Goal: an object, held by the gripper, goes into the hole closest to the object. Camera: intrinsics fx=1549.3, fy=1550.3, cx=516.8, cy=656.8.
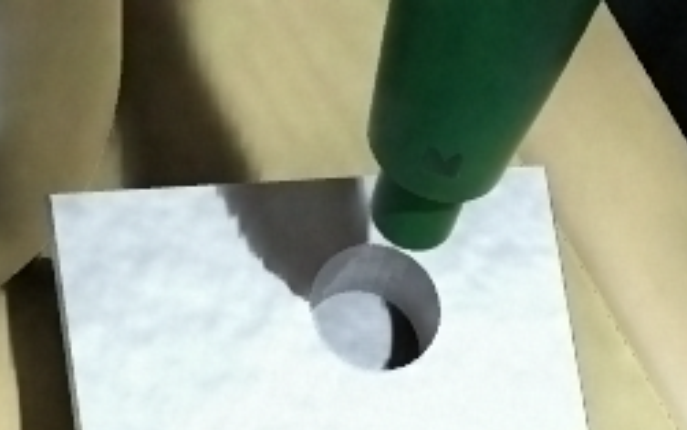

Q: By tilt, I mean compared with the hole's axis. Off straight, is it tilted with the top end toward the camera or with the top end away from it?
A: Top away
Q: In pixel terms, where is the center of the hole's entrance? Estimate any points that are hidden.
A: (375, 307)
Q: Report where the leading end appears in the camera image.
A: (408, 223)
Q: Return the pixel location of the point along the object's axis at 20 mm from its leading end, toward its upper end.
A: (474, 44)
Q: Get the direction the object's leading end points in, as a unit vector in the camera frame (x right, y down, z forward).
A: [-0.29, 0.39, 0.87]
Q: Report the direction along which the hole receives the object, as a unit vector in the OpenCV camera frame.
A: [-0.22, 0.12, 0.97]
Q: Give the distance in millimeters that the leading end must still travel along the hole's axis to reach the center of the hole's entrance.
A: 21.1 mm
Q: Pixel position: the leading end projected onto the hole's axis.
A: (409, 219)
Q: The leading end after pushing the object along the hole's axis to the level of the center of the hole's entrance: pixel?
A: (375, 311)
